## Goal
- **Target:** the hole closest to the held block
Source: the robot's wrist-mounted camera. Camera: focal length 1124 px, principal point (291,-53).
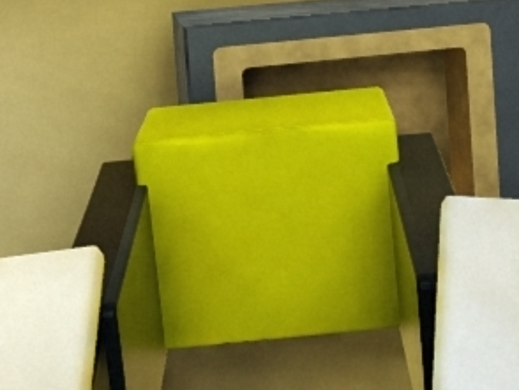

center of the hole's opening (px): (361,151)
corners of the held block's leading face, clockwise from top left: (147,107), (382,85), (398,272), (168,294)
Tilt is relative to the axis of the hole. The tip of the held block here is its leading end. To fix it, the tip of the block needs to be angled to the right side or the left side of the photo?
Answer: It needs to be angled to the left side.
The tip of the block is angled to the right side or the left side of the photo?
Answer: It is angled to the right side.
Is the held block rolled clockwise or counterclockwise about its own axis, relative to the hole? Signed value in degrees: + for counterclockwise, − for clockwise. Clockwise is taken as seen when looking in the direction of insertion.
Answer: +1.7
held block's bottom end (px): (274,190)
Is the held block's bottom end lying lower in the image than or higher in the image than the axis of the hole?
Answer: lower
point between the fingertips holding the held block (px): (276,218)
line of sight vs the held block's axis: 18.1°
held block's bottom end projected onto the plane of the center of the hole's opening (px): (269,183)
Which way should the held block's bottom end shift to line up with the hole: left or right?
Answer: right
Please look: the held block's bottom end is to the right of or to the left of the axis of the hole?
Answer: left
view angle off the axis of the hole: 18.9°
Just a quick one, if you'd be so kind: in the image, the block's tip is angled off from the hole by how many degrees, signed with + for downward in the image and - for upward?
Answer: -3.5°
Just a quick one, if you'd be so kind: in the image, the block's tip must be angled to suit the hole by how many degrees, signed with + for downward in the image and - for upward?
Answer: +3.5°
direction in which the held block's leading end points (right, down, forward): [-0.01, -0.10, 0.99]
